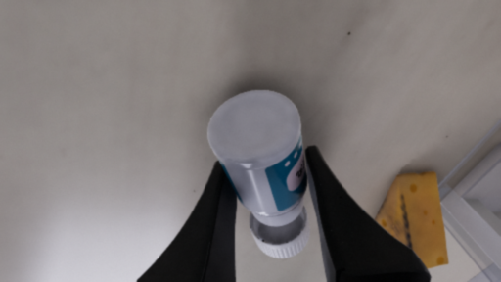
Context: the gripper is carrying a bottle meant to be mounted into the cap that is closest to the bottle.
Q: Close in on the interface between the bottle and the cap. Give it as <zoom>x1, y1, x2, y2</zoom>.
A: <zoom>150, 0, 400, 250</zoom>
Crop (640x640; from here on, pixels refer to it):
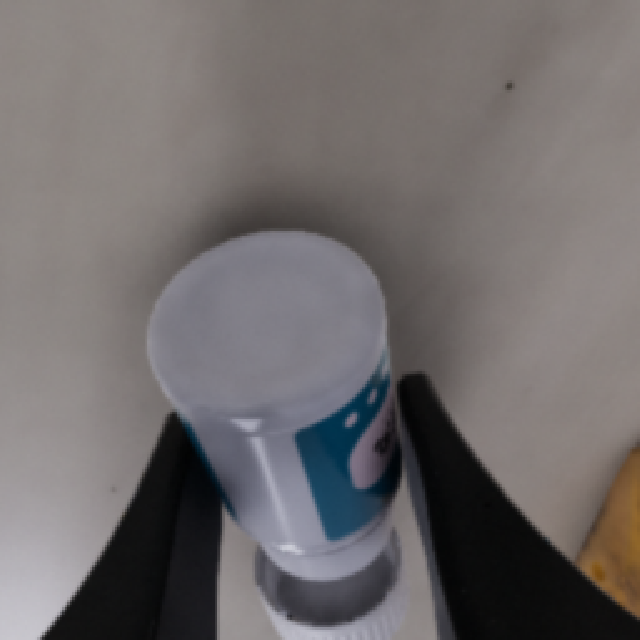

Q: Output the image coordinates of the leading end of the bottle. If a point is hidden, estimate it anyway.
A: (324, 513)

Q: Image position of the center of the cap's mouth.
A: (327, 556)

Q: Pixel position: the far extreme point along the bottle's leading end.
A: (306, 456)

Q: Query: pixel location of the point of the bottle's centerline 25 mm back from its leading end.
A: (305, 454)

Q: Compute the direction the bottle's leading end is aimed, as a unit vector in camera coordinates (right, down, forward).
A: [0.21, 0.61, 0.76]

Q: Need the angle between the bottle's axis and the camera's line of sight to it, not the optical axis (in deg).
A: 28

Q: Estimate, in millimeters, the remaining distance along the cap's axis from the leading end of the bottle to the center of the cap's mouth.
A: 17.0 mm

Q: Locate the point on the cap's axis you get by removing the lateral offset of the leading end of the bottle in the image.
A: (314, 515)

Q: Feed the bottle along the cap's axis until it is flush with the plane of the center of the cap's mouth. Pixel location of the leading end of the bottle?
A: (336, 554)

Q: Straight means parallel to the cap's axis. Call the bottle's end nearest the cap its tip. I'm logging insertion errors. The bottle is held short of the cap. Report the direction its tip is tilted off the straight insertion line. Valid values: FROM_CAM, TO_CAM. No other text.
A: FROM_CAM

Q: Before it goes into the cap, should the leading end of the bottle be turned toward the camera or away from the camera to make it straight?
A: toward
